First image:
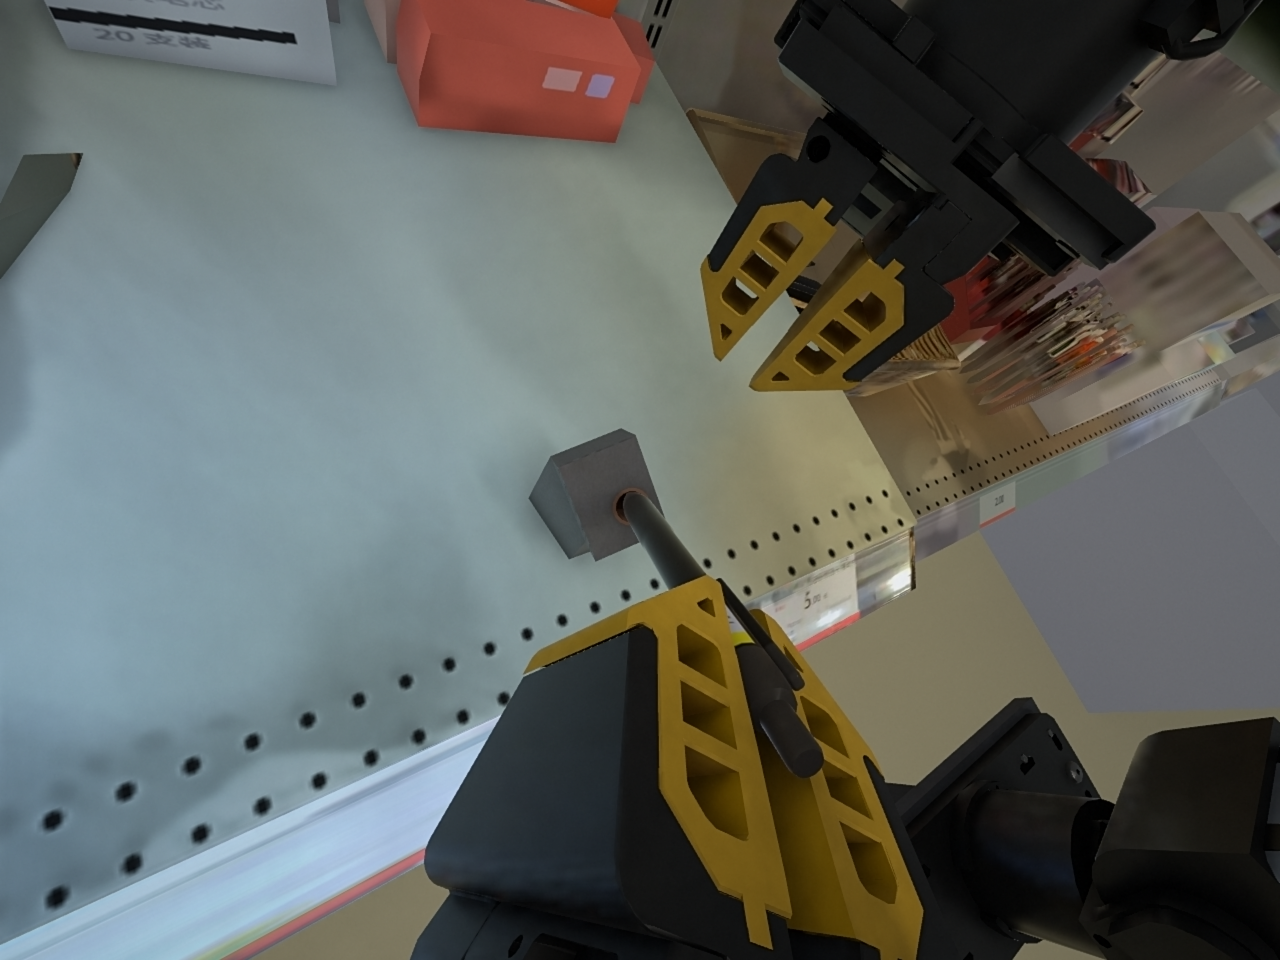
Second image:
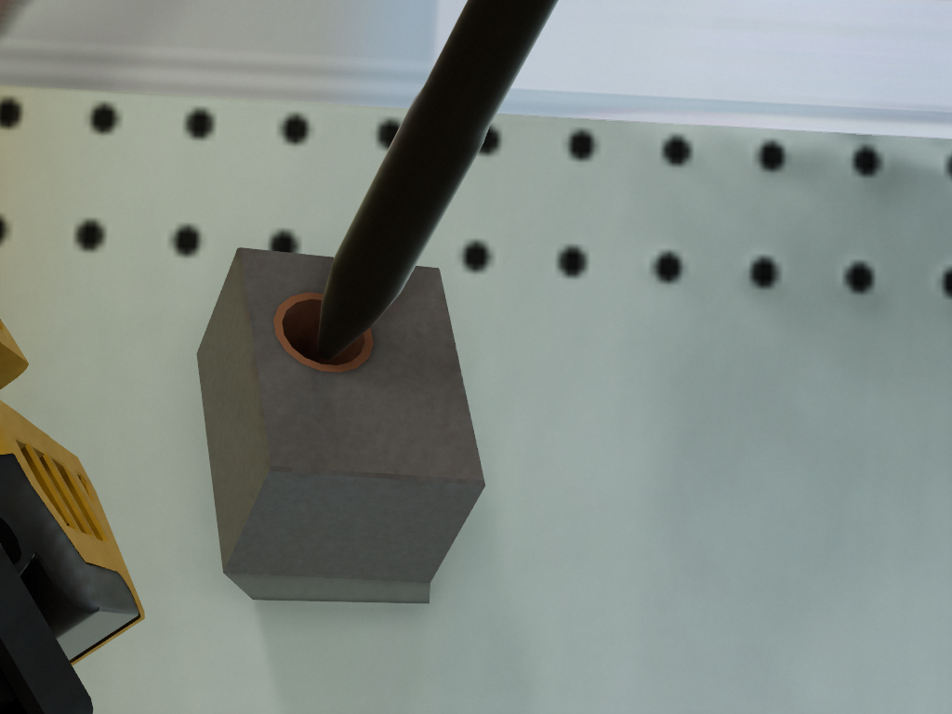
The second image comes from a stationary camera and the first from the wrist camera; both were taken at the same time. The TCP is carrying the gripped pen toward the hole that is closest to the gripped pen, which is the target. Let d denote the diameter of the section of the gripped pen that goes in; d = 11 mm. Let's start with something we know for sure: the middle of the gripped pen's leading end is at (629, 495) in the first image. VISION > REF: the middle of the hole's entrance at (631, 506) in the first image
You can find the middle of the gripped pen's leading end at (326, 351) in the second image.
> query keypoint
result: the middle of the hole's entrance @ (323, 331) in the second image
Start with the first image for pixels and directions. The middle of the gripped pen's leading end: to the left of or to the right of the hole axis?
Left
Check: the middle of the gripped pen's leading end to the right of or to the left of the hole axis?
Left
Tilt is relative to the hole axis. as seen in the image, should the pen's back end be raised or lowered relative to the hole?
it should be raised.
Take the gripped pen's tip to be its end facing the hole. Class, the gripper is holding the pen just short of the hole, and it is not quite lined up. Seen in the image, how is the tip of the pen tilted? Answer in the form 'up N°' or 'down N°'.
up 2.8°
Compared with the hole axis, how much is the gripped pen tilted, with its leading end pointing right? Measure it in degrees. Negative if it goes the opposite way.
2.7
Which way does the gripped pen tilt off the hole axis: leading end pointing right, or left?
Right
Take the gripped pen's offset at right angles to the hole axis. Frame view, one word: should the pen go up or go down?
down
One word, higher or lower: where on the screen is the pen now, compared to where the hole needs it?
higher
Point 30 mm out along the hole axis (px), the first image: (651, 527)
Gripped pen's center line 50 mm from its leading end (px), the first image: (659, 539)
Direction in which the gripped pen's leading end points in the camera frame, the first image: [-0.21, -0.25, 0.95]
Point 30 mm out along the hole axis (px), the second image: (382, 200)
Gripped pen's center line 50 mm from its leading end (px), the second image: (449, 116)
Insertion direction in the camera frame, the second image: [-0.33, 0.63, 0.70]
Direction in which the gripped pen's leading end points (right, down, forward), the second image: [-0.38, 0.65, 0.66]
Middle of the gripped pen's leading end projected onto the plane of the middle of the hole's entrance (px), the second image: (324, 356)
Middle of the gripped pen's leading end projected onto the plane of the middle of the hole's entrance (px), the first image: (628, 495)
